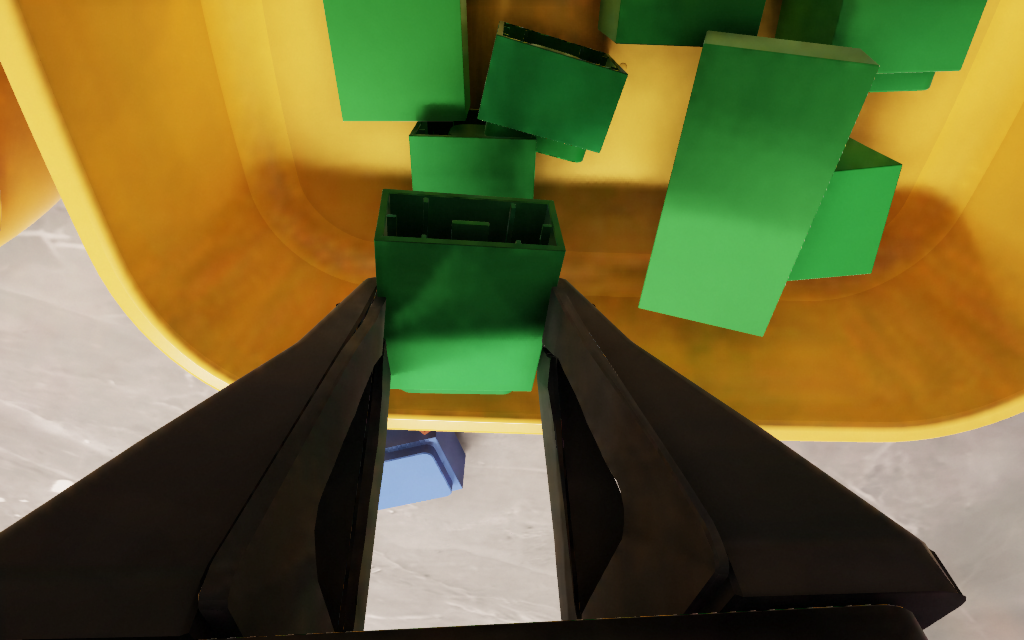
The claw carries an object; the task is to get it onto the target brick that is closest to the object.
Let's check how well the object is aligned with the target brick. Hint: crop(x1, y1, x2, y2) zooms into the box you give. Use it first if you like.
crop(200, 20, 610, 430)
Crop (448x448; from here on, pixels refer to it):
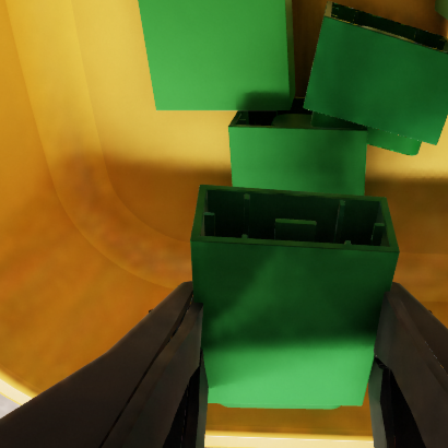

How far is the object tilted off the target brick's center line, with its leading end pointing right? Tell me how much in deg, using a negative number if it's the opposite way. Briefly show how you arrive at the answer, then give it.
Leading end at x=287, y=277
10 mm back along its center line: x=288, y=312
If it were straight, that would be at x=283, y=304
The difference has a component of 6.6 px right
At about 5.61 px/mm, that's 6.6 / 5.61 = 1.2 mm
Its tail end leans asin(1.2 / 10) = 7° that way, so its leading end points left
So: -7

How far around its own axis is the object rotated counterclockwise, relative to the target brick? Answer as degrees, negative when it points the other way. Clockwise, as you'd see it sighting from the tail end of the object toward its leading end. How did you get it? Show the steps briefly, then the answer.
Across its leading end, its midline runs from x=203, y=273 to x=369, y=281
Matched to the target brick, that would run from x=203, y=279 to x=369, y=275
So it's rolled about 5° clockwise
So: -5

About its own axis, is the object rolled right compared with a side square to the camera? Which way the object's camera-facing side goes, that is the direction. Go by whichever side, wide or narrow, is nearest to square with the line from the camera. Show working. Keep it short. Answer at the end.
Across its leading end, its midline runs from x=203, y=273 to x=369, y=281
Square to the camera, that would run from x=203, y=279 to x=369, y=275
So it's rolled about 5° right
So: Yes

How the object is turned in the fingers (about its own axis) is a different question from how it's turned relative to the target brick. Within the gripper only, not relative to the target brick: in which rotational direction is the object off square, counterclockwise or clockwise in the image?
Clockwise

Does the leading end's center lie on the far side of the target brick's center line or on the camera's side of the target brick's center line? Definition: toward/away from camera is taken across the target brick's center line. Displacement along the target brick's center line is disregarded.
Camera's side

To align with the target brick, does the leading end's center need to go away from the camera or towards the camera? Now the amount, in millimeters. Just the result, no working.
0.7 mm away

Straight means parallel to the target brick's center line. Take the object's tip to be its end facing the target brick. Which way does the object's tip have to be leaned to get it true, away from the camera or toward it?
Away

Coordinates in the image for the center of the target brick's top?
x=298, y=208

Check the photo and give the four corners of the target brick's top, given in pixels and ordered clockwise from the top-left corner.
x=226, y=125, x=368, y=129, x=360, y=279, x=237, y=276

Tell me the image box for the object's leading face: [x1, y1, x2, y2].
[199, 183, 386, 348]

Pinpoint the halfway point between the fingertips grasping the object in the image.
x=287, y=311

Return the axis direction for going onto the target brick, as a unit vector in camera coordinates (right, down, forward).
[0.00, -0.55, 0.84]

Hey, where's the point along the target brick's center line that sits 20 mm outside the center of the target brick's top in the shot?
x=293, y=243

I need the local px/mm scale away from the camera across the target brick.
3.9

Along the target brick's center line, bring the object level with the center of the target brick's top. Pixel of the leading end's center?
x=299, y=205

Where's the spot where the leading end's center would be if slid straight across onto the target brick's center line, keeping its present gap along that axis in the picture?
x=287, y=280

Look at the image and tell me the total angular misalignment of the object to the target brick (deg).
12
